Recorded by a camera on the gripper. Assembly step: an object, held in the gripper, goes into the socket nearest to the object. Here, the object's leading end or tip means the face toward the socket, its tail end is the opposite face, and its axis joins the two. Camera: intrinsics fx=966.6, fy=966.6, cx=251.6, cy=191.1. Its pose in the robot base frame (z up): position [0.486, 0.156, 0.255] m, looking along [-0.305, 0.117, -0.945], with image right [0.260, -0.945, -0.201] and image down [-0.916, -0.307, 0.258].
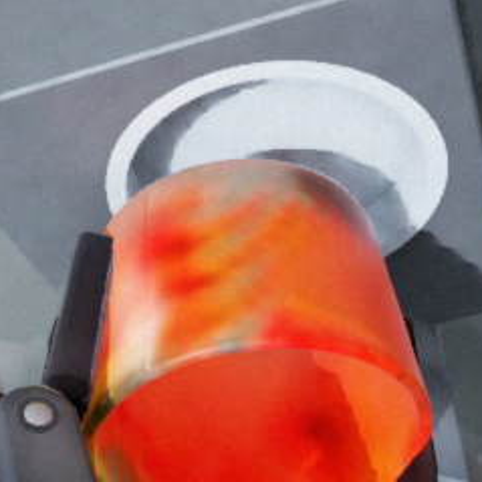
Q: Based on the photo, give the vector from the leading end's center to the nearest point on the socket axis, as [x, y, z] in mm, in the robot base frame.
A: [13.1, -6.2, 5.0]

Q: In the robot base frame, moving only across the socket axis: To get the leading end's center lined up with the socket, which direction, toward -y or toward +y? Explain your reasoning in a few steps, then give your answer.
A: Move to the right ≈ 8.9 mm, along [0.33, -0.92, -0.22]
Move further from the camera ≈ -12.5 mm, along [-0.82, -0.16, -0.55]
y: 8.9 × -0.92 + -12.5 × -0.16 = -6.2 mm
=> -y

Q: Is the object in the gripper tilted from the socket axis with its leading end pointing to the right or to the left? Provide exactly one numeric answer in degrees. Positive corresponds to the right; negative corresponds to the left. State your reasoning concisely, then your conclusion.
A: Leading end at (235, 257)
30 mm back along its center line: (252, 385)
If it were straight, that would be at (243, 395)
The difference has a component of 9.9 px to the right
At about 5.85 px/mm, that's 9.9 / 5.85 = 1.7 mm
Its tail end leans asin(1.7 / 30) = 3° that way, so its leading end points to the left
=> -3

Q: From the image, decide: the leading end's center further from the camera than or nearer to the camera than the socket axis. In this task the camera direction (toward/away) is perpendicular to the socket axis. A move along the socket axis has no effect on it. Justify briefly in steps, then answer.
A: Leading end at (235, 257), socket at (277, 189)
Gap along the axis ≈ 5.5 mm
Pushed straight in, it lands at (234, 234)
Its miss has a component of 41.8 px further from the camera
Scale that way ≈ 3.35 px/mm
Offset = 41.8 / 3.35 = 12.5 mm
=> Further

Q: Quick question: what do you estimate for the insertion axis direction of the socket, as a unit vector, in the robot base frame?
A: [0.47, 0.36, -0.80]

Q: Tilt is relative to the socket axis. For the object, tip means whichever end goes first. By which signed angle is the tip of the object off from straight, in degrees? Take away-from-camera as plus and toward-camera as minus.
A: +6°

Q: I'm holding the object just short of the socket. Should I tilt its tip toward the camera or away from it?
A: Toward the camera.

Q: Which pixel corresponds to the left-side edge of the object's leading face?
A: (98, 273)

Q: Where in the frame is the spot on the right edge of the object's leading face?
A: (371, 241)

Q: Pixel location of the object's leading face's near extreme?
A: (224, 153)

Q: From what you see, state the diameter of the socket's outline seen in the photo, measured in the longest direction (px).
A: 303

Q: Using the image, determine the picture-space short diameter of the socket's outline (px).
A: 199

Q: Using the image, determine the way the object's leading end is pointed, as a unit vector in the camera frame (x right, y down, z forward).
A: [-0.11, -0.68, 0.73]

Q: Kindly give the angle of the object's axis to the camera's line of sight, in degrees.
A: 47
